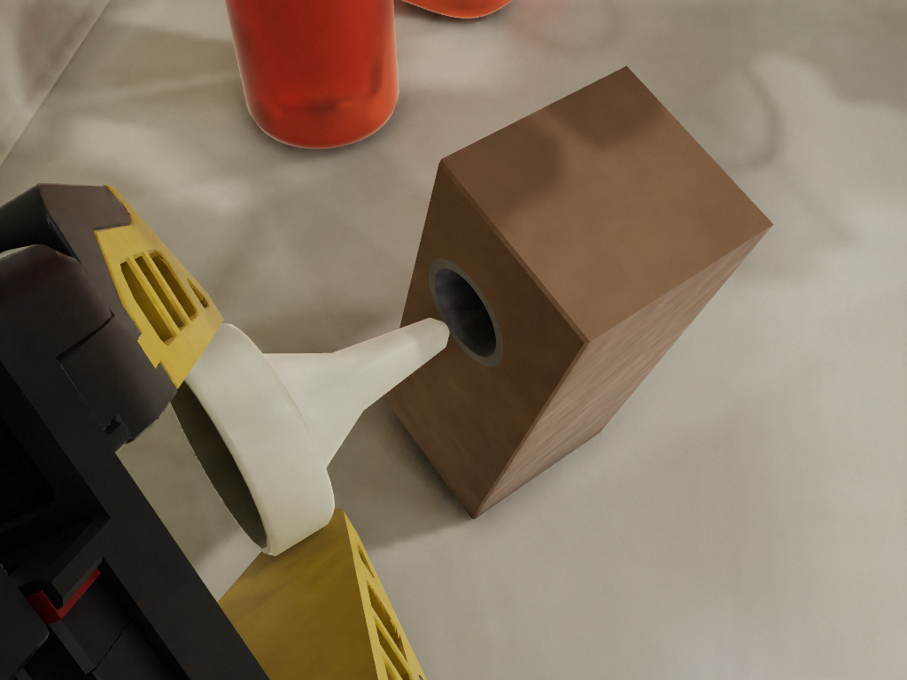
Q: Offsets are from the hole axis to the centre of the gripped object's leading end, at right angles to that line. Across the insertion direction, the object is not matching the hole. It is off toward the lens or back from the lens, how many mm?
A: Back from the lens, 4 mm.
